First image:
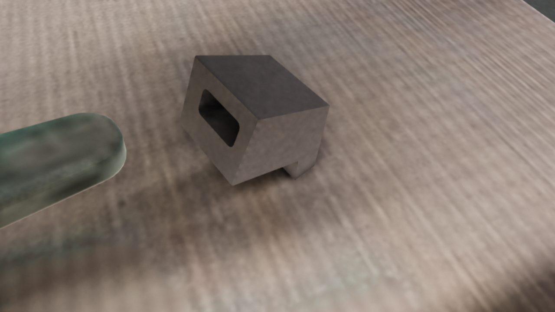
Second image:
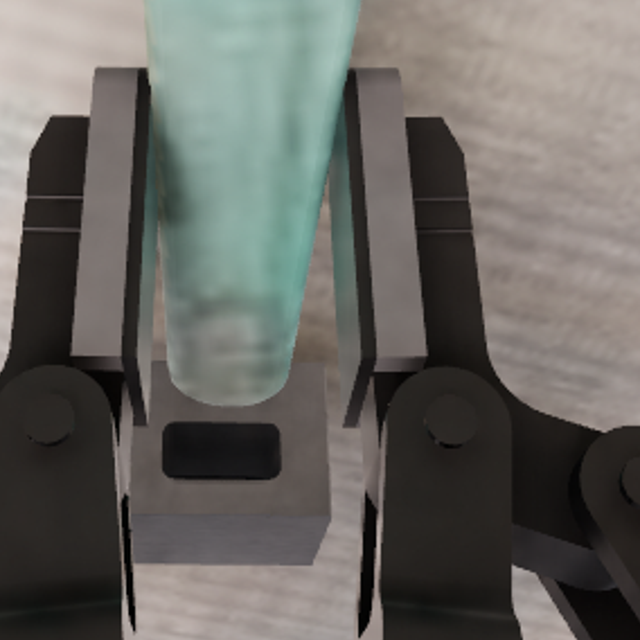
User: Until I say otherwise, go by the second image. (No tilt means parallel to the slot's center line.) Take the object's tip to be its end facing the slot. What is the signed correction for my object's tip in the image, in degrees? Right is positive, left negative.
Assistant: -2°

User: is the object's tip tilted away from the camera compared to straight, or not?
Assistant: no

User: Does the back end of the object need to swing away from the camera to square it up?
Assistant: No
